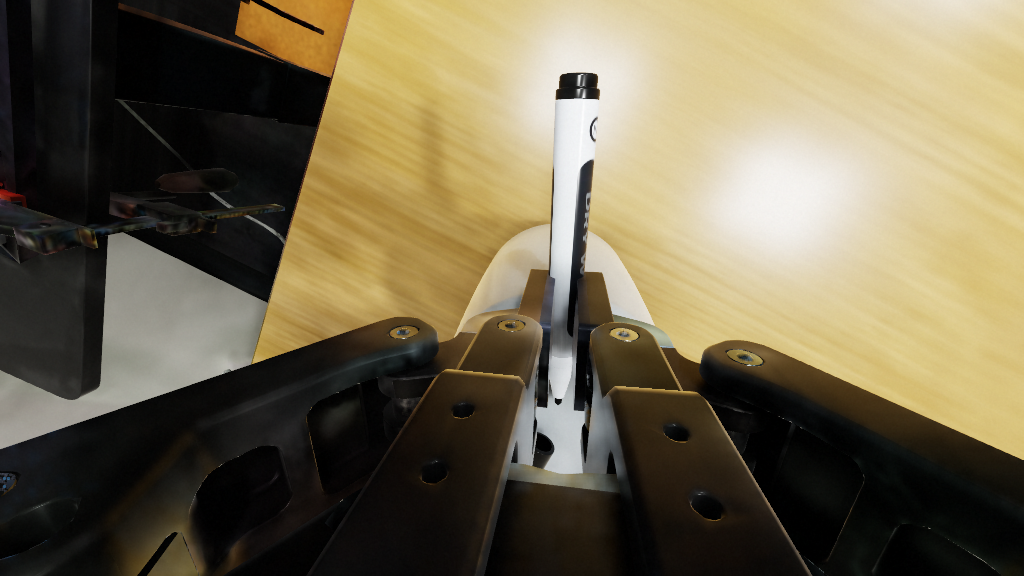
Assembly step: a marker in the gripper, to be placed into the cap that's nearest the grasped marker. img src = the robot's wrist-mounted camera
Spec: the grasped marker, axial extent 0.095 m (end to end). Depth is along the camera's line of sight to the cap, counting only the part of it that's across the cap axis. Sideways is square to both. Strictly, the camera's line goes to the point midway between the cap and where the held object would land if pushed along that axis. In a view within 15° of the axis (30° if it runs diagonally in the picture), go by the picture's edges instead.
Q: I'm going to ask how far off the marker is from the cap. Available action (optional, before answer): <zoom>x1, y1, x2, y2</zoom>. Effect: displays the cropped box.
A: <zoom>500, 310, 650, 460</zoom>
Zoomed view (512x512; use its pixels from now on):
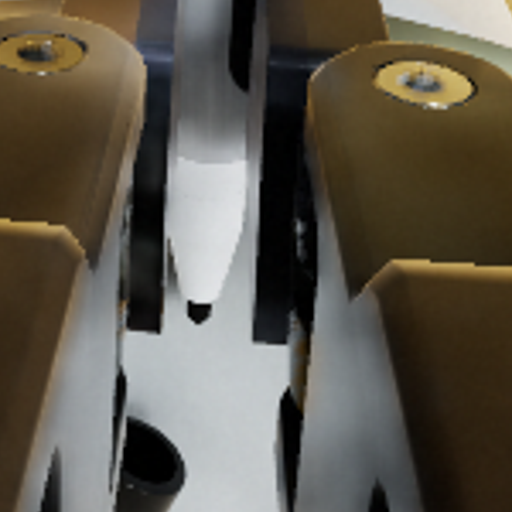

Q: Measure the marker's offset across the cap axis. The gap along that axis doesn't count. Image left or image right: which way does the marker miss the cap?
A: Image left

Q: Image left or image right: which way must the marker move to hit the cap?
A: Image right

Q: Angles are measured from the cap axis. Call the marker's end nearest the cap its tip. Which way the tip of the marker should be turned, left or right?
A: It should be turned to the left.

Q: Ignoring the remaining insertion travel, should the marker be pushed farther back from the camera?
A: No.

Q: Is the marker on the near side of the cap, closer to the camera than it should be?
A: No

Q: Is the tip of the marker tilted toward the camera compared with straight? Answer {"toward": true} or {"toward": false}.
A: {"toward": false}

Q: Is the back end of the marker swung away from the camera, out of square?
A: No

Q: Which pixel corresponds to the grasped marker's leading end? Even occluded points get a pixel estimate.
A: [197, 326]

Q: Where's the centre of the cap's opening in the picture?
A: [141, 452]

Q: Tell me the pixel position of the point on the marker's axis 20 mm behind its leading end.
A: [208, 146]

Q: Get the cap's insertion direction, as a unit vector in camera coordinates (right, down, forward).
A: [-0.39, 0.86, 0.32]

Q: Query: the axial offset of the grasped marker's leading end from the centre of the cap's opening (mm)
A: 13.1 mm

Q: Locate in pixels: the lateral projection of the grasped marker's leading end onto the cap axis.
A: [199, 349]

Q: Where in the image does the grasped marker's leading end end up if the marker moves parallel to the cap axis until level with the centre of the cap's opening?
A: [140, 427]

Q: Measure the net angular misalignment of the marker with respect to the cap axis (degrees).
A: 23 degrees
